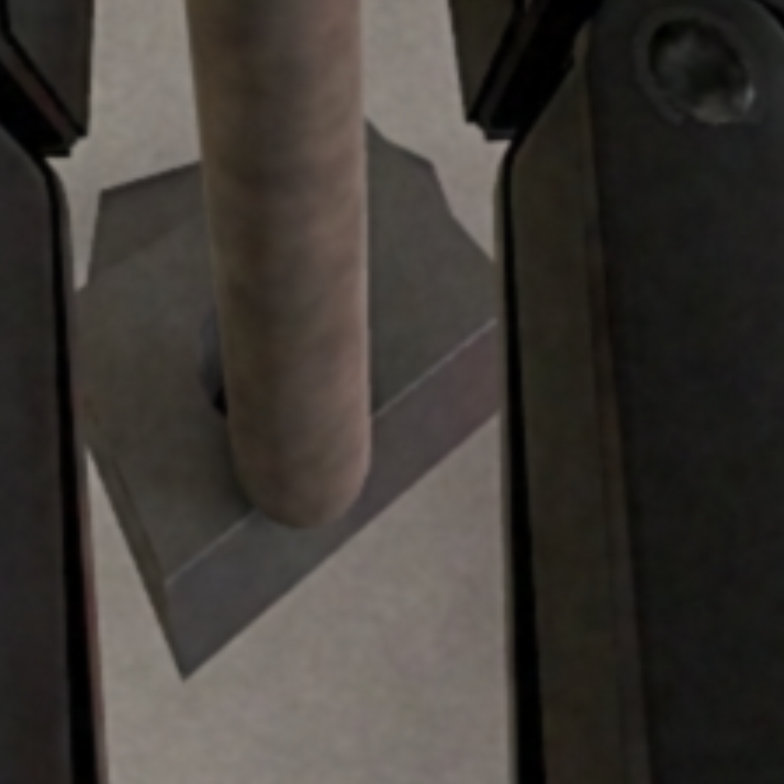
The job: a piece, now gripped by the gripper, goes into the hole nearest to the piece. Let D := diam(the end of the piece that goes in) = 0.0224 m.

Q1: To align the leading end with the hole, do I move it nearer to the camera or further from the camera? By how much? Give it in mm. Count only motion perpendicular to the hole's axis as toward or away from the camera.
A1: 15.0 mm further

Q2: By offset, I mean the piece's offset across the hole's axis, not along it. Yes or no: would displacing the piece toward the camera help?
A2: No

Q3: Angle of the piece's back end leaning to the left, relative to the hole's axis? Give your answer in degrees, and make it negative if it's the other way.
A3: -1

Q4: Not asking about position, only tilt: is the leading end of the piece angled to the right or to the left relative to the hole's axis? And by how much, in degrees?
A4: 1 deg left

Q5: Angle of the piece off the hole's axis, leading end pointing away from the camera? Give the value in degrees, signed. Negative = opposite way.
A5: 1

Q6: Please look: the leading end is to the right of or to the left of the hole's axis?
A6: Right

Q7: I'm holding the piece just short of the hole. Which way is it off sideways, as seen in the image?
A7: Right.
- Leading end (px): (300, 443)
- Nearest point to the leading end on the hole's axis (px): (264, 347)
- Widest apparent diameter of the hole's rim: 151 px
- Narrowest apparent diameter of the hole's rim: 138 px
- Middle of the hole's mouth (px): (265, 350)
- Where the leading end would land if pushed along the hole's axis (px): (300, 445)
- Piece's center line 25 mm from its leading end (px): (294, 346)
